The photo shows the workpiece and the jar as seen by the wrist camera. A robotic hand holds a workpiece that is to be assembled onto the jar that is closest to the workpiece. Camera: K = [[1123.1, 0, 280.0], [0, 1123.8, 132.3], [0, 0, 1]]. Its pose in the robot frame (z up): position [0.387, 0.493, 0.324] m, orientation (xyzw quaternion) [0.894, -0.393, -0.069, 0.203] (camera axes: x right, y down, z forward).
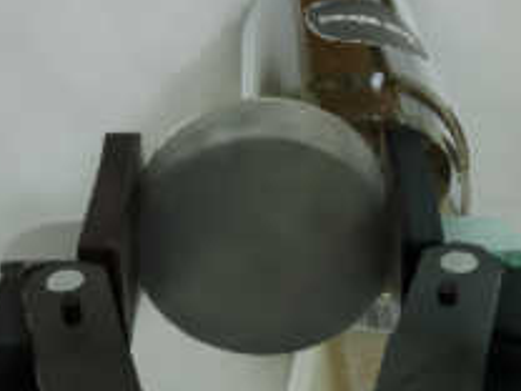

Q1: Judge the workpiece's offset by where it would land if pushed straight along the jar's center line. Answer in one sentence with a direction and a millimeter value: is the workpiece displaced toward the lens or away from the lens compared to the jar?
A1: It is displaced 3.2 mm toward the lens.

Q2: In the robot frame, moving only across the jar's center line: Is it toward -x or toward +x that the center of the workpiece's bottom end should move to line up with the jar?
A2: +x

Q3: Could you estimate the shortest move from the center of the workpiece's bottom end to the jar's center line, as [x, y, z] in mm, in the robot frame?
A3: [11.7, -13.9, 0.0]

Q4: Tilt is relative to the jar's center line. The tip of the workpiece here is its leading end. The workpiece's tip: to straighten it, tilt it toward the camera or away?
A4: Away, by 2°.

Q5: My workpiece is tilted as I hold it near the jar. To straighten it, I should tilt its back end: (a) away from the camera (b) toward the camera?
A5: b

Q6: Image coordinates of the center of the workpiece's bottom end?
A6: [263, 210]

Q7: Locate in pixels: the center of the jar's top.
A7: [363, 206]

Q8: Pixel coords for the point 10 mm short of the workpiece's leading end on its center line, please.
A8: [263, 240]

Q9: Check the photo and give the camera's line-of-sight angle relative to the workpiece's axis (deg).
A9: 31

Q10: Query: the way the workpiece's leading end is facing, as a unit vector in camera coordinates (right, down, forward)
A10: [-0.01, -0.45, 0.89]

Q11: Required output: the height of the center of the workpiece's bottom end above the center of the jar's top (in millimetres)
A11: 2.5

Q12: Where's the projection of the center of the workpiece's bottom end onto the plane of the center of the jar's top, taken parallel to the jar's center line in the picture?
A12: [263, 203]
